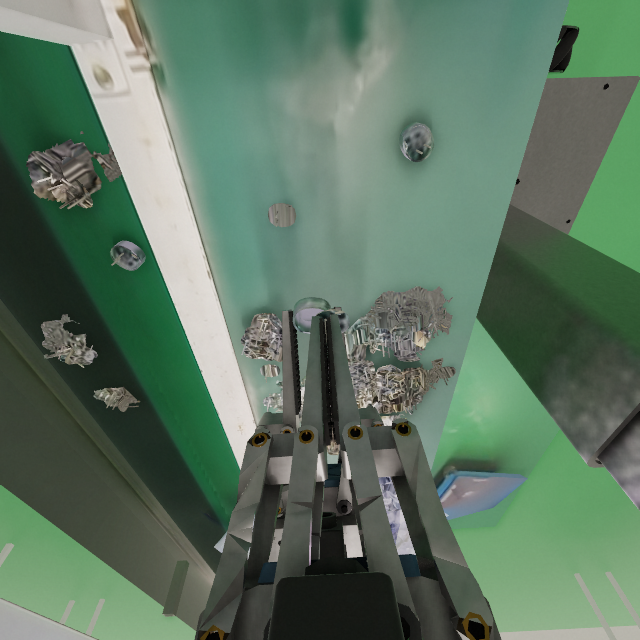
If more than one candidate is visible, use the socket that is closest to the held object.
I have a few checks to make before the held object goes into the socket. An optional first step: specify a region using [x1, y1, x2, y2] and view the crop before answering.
[280, 270, 400, 390]
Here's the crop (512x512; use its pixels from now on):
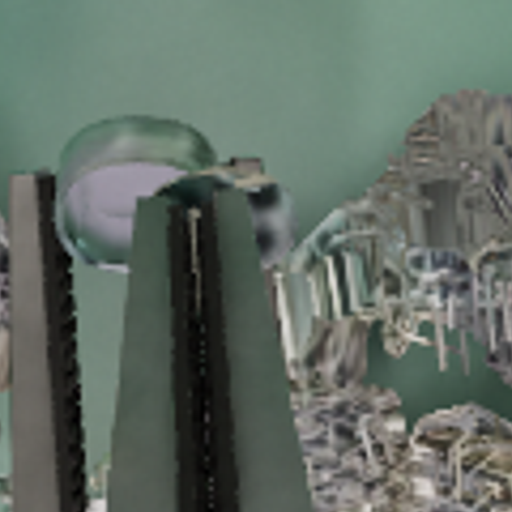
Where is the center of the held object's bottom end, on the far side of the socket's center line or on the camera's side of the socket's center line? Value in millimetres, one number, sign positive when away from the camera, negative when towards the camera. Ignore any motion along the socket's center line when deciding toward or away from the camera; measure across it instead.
-3
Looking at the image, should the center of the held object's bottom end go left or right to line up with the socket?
left
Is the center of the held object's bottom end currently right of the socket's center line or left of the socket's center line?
right
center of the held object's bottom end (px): x=219, y=222
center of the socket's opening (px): x=138, y=217
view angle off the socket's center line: 36.0°
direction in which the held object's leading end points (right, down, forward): [-0.02, -0.57, 0.82]
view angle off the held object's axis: 35.1°
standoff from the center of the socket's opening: 7 mm
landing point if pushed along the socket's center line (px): x=216, y=197
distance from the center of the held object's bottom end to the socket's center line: 13 mm
